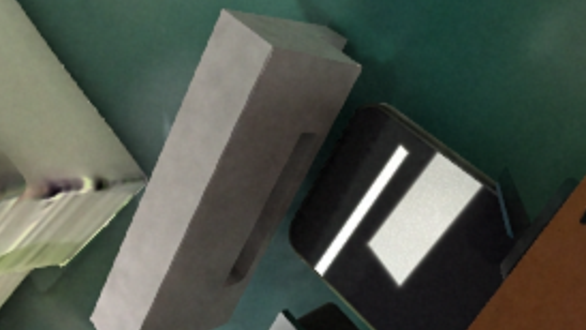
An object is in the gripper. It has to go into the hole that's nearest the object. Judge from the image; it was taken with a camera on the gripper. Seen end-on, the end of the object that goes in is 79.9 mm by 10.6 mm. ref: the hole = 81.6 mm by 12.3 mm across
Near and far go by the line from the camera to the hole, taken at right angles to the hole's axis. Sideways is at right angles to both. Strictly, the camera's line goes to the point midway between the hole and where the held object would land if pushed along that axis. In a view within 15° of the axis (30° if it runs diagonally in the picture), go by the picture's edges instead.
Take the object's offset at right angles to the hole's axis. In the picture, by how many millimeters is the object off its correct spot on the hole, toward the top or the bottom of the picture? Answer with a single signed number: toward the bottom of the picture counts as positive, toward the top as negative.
-30.3 mm

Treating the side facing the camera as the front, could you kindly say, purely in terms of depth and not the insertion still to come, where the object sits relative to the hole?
Behind it

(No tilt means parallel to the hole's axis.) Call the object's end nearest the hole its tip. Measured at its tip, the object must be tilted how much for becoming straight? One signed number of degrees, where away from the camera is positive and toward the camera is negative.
+4°

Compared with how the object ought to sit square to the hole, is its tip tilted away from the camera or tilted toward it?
Toward it
